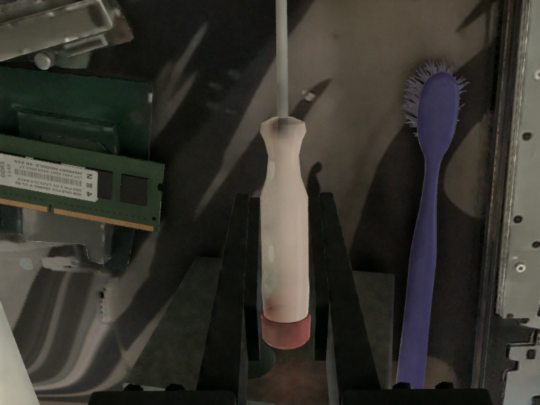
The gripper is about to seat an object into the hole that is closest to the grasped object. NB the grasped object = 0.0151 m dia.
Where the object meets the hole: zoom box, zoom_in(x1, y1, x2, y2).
zoom_in(200, 105, 500, 405)
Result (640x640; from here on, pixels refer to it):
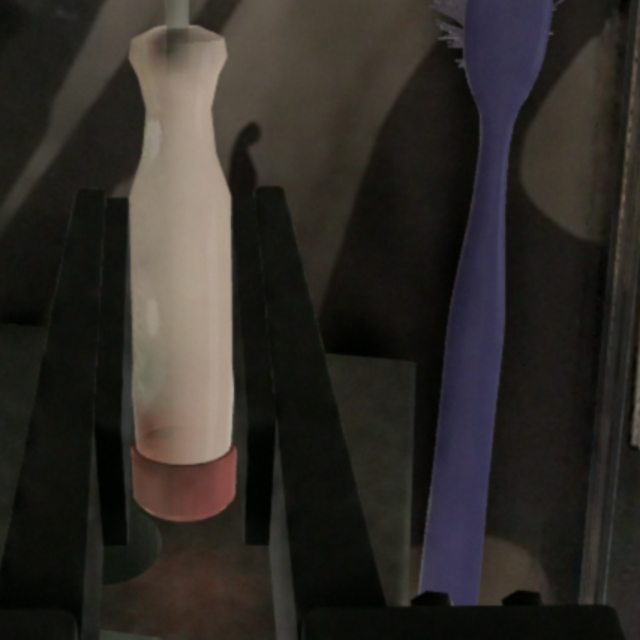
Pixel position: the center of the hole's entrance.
(105, 543)
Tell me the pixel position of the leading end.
(184, 501)
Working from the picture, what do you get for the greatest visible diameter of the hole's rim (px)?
113 px
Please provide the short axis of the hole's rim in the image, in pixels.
79 px
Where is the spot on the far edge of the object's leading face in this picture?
(181, 479)
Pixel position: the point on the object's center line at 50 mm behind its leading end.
(179, 164)
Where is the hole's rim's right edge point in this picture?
(161, 541)
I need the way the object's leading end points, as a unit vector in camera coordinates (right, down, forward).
[0.02, 0.97, 0.23]
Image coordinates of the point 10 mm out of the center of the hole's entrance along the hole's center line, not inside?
(102, 492)
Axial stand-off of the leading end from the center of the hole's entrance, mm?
11 mm
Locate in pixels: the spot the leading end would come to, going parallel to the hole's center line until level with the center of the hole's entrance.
(185, 557)
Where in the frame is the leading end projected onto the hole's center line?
(102, 488)
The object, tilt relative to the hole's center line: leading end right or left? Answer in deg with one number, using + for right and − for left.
-1
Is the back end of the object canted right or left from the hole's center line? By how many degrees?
Right, 1°
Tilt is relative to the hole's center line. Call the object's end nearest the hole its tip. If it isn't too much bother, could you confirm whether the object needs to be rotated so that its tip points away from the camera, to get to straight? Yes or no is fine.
Yes
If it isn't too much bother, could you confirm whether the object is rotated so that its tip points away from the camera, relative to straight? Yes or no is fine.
No
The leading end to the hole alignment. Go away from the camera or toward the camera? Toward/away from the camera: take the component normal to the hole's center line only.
Away
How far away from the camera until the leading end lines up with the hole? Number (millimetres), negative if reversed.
+4
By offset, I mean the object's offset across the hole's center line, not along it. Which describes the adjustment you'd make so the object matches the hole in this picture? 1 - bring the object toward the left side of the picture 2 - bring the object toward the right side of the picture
1
